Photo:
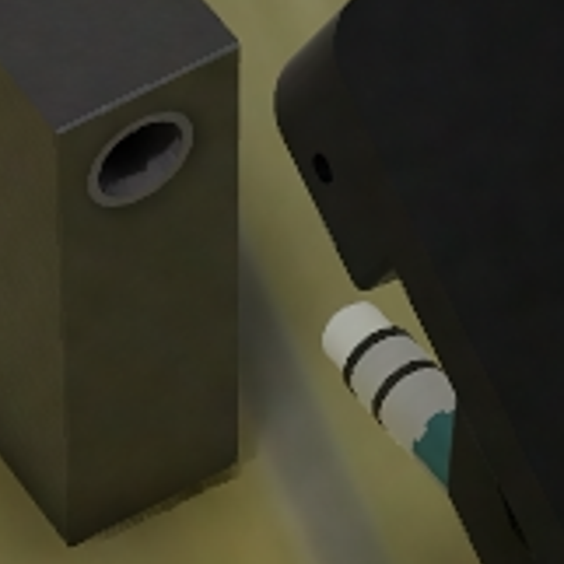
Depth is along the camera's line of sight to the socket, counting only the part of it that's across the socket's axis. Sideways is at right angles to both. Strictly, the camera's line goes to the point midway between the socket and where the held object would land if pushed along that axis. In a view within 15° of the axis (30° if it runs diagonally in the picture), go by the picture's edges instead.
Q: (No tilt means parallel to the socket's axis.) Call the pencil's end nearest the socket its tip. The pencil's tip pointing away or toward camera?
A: away
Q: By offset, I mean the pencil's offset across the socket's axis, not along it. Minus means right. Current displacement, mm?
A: -5.3 mm
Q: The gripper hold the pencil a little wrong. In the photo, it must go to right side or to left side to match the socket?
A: Left side
